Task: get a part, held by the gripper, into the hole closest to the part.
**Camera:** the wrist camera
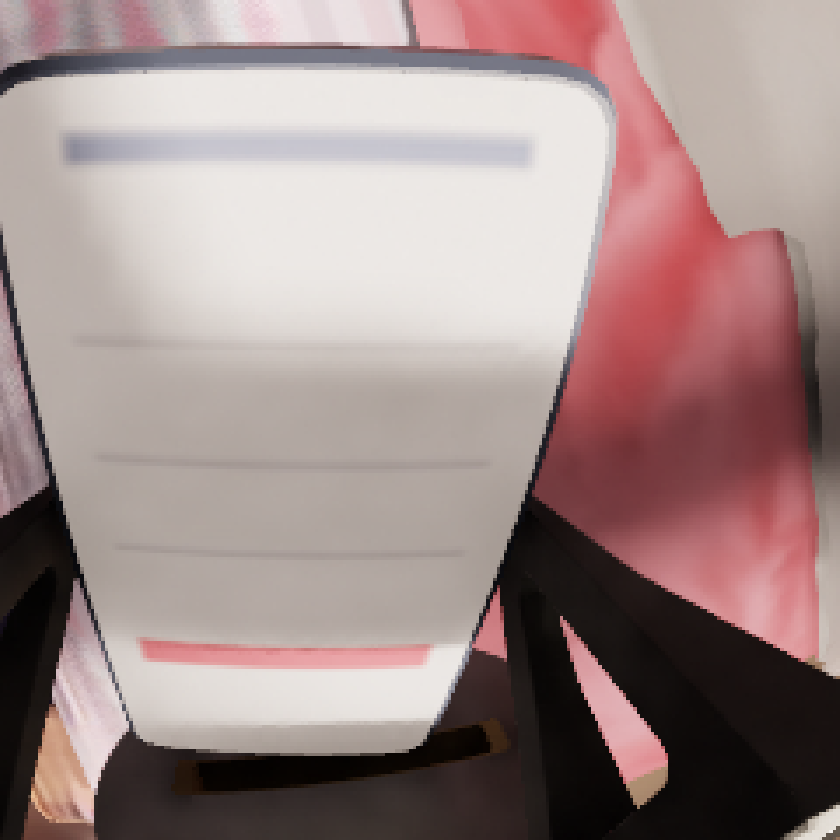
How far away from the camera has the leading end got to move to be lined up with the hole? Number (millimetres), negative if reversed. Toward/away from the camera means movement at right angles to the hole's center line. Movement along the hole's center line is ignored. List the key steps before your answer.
Leading end at (280, 741), hole at (341, 764)
Gap along the axis ≈ 10.2 mm
Pushed straight in, it lands at (284, 767)
Its miss has a component of 4.6 px away from the camera
Scale that way ≈ 2.42 px/mm
Offset = 4.6 / 2.42 = 1.9 mm
Answer: -1.9
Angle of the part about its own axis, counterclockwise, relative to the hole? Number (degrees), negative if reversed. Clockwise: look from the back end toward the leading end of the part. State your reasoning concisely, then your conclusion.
Across its leading end, its midline runs from (149, 732) to (411, 739)
Matched to the hole, that would run from (148, 740) to (410, 731)
So it's rolled about 4° clockwise
Answer: -4
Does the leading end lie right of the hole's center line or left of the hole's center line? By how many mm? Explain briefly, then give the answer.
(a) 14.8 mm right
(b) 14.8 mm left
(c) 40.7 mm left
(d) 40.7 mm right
Leading end at (280, 741), hole at (341, 764)
Gap along the axis ≈ 10.2 mm
Pushed straight in, it lands at (284, 767)
Its miss has a component of 56.6 px left
Scale that way ≈ 3.82 px/mm
Offset = 56.6 / 3.82 = 14.8 mm
Answer: b
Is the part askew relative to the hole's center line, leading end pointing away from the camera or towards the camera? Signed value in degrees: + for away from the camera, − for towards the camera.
+25
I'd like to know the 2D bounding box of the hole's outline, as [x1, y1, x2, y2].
[189, 723, 494, 792]
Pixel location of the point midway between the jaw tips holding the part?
(290, 520)
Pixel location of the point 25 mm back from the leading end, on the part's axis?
(282, 701)
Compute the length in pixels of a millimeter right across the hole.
3.8
